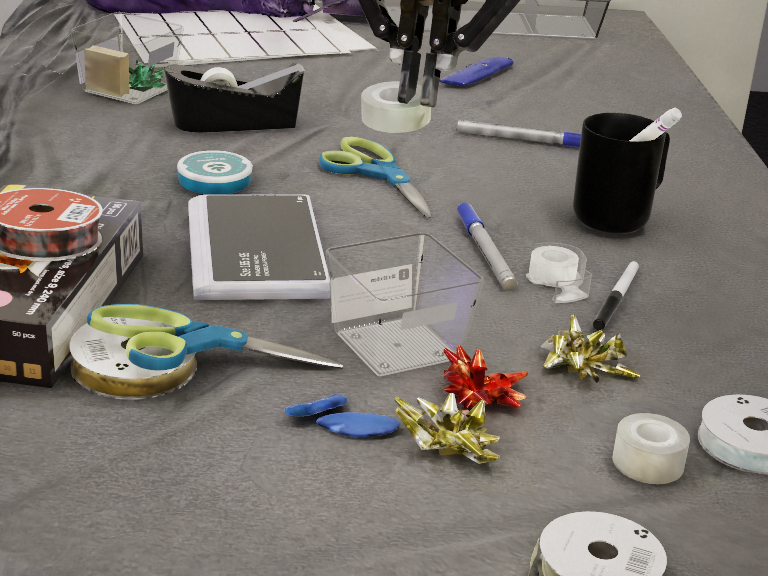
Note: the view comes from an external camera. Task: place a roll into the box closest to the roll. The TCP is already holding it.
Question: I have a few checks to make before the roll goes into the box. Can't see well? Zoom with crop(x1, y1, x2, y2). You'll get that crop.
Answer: crop(210, 50, 540, 380)
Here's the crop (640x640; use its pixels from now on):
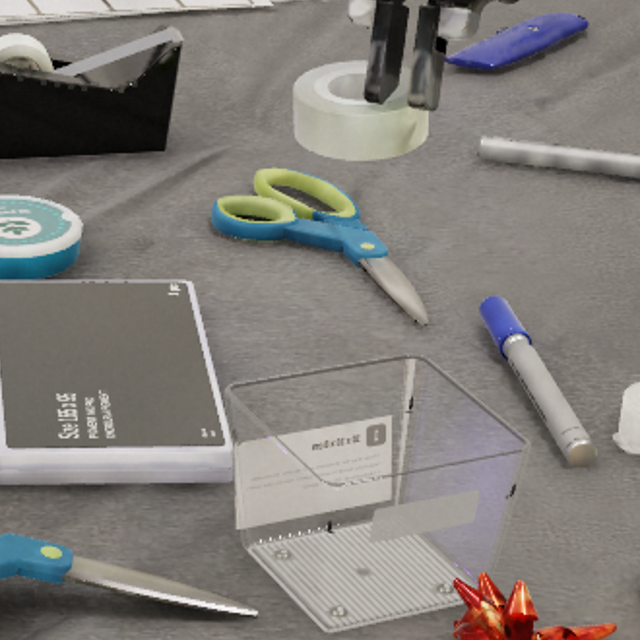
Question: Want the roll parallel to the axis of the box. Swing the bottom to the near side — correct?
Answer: yes
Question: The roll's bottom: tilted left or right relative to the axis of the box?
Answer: right
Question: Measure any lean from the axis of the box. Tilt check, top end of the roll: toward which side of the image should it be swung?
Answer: Right
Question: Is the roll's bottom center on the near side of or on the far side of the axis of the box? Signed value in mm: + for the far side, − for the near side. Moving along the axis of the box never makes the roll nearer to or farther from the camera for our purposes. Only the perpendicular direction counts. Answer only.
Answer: -9.7
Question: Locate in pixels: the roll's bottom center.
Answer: (361, 132)
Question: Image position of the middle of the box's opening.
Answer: (376, 415)
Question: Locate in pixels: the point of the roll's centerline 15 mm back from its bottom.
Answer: (361, 97)
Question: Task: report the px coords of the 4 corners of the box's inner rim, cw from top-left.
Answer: (224, 386), (418, 353), (532, 446), (328, 485)
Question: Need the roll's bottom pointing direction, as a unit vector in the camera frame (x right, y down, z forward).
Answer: [0.01, 0.85, 0.52]
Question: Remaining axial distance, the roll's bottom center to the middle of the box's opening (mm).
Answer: 128.4 mm
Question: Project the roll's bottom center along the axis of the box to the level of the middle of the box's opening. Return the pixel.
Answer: (339, 423)
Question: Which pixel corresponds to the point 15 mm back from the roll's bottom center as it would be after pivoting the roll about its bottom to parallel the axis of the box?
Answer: (364, 96)
